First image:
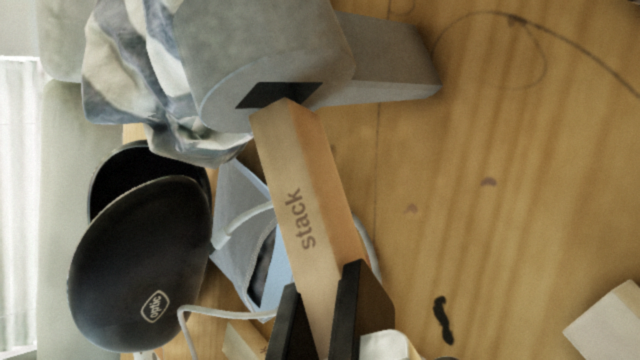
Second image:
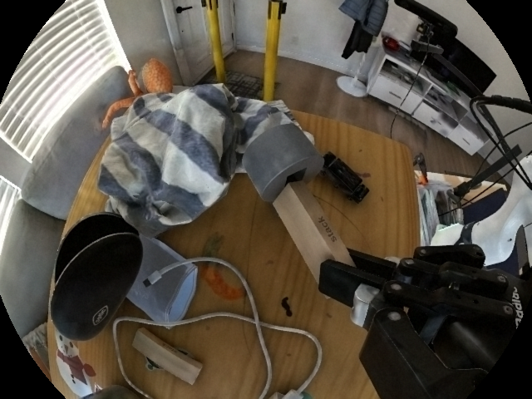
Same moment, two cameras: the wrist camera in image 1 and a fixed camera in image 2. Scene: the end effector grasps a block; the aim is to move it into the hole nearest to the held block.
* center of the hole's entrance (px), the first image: (279, 95)
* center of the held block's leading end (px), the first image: (285, 114)
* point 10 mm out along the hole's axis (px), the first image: (290, 123)
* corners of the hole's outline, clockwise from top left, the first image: (258, 81), (323, 82), (298, 106), (234, 108)
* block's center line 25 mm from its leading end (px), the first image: (306, 186)
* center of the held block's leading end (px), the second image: (287, 192)
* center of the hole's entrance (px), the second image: (294, 180)
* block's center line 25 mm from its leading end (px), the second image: (306, 222)
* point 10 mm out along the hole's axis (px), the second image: (302, 192)
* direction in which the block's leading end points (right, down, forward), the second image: [-0.45, -0.81, 0.38]
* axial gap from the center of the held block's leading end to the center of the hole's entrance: 3.2 mm
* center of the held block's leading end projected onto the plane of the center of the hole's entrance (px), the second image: (284, 188)
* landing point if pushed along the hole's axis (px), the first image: (281, 106)

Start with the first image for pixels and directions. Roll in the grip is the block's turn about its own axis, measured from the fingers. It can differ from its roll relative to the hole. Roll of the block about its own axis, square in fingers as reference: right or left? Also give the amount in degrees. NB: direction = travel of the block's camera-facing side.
1° left

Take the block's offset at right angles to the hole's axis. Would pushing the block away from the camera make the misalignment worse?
Yes

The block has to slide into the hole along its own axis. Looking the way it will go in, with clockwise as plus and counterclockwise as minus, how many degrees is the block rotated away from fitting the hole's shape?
+27°

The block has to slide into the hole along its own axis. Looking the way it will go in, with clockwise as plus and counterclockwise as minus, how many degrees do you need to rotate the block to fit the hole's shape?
-27°

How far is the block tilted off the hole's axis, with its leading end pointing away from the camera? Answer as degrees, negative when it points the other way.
1
